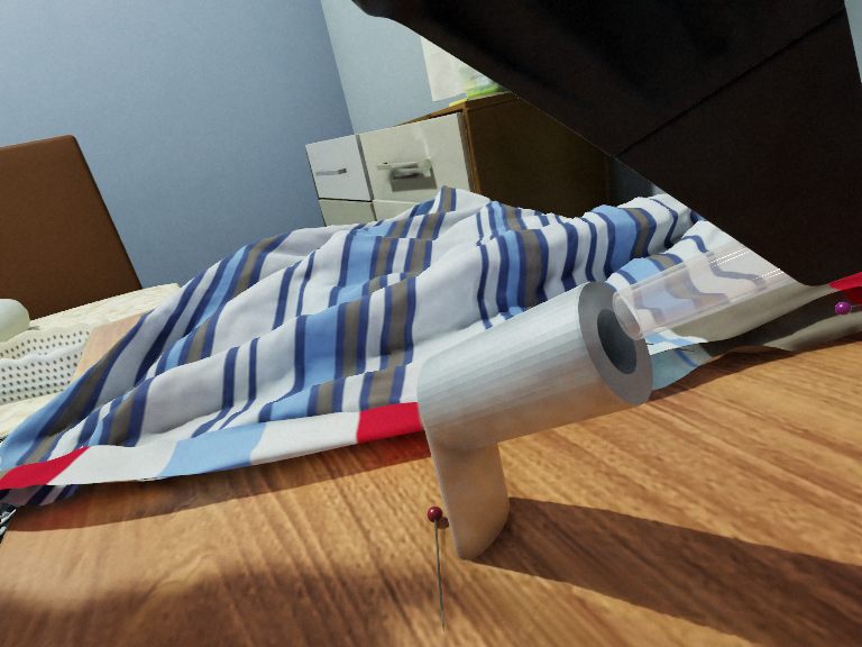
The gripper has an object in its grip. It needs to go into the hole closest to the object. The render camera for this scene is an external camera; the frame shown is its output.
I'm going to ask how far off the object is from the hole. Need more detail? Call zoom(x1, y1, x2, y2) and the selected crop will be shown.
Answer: zoom(560, 250, 790, 480)
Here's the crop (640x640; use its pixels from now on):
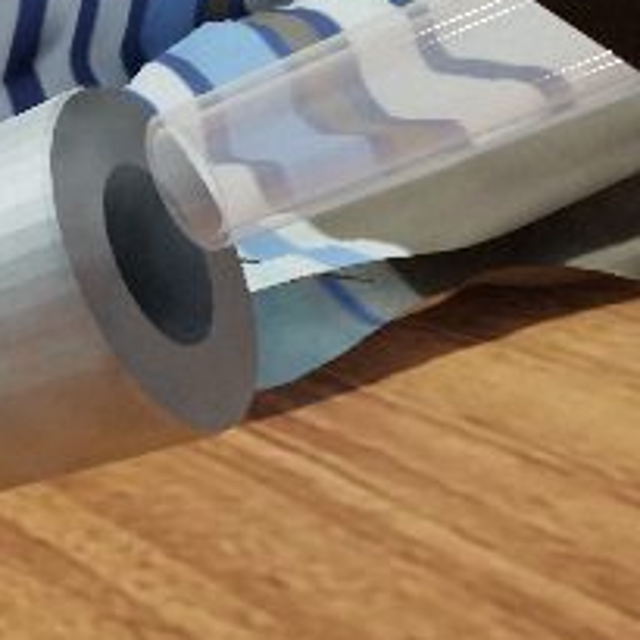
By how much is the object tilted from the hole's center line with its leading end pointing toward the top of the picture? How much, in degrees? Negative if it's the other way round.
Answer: -0.4
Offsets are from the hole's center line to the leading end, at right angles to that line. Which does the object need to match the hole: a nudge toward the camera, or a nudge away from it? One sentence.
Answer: It needs a nudge toward the camera.
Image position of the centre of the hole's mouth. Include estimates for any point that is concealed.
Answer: (159, 253)
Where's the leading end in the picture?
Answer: (188, 181)
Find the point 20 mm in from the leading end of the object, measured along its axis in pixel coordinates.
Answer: (480, 62)
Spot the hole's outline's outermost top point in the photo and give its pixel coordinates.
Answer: (121, 163)
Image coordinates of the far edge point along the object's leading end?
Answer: (215, 172)
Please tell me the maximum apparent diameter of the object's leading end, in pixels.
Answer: 149 px
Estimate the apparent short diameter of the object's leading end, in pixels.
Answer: 60 px
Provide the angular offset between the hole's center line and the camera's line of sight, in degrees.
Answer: 65.3°
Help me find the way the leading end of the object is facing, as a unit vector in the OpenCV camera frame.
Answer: [-0.65, 0.36, 0.67]
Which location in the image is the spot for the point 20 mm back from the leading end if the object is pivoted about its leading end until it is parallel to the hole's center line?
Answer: (481, 64)
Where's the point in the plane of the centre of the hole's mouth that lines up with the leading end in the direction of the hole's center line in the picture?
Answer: (158, 193)
